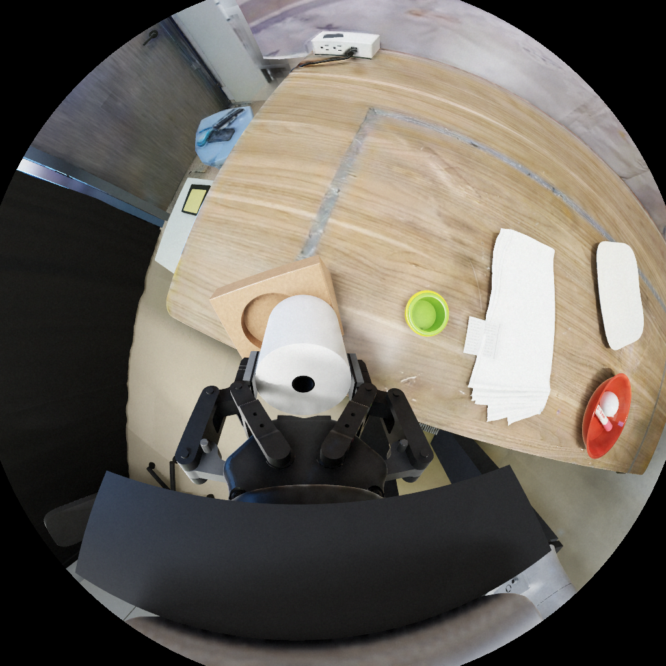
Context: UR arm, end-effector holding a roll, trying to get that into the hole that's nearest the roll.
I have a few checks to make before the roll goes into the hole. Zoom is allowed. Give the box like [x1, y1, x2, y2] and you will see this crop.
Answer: [170, 210, 410, 450]
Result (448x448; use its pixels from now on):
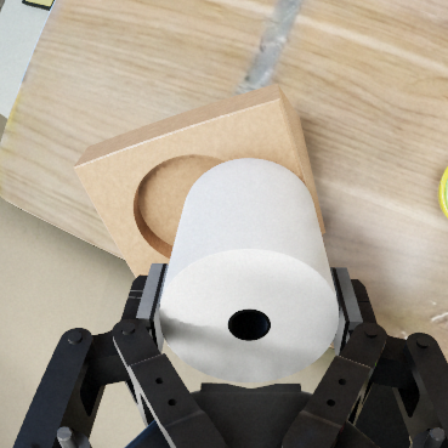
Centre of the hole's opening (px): (197, 214)
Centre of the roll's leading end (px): (249, 219)
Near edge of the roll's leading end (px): (256, 158)
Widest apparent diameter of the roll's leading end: 132 px
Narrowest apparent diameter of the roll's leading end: 114 px
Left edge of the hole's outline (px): (133, 209)
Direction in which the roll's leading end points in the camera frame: [-0.10, -0.52, 0.85]
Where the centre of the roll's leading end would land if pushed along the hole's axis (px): (249, 214)
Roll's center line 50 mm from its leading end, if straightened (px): (249, 281)
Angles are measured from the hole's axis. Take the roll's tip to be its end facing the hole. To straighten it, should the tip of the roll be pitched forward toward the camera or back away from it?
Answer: The tip should be pitched forward toward the camera.
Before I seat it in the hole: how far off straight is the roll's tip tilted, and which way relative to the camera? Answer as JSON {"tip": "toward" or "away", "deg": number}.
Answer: {"tip": "away", "deg": 3}
